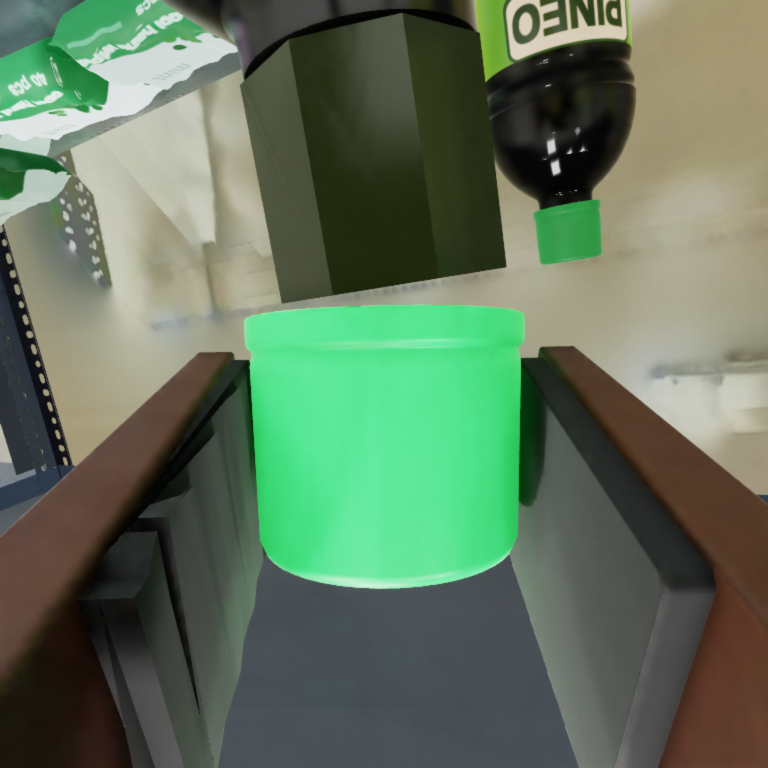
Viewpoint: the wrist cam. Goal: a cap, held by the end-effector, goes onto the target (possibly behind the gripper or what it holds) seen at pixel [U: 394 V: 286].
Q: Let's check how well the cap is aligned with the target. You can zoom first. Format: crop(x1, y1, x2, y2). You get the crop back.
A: crop(100, 150, 570, 620)
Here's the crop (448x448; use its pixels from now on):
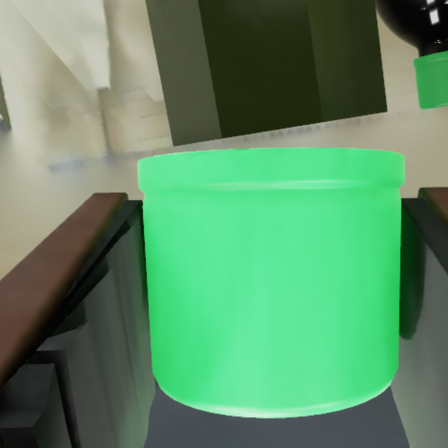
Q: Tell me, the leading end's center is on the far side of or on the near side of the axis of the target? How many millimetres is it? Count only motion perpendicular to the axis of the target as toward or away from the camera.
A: Hard to tell from this view: probably between 9 mm to the near side and 21 mm to the far side. I'd look again from closer, or from another side.
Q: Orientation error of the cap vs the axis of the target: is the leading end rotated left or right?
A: right
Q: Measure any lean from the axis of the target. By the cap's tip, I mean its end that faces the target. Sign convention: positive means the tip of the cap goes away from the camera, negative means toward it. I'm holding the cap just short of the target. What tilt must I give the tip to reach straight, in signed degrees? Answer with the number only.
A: -8
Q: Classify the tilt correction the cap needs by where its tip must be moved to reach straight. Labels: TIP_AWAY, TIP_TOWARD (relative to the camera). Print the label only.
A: TIP_TOWARD
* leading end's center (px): (270, 160)
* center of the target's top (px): (280, 129)
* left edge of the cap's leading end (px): (142, 163)
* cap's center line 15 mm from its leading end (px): (273, 287)
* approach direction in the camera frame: [-0.16, -0.97, -0.18]
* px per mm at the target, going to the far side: 0.1
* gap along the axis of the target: 3 mm
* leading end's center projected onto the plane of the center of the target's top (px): (266, 132)
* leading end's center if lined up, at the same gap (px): (285, 157)
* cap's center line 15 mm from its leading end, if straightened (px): (290, 281)
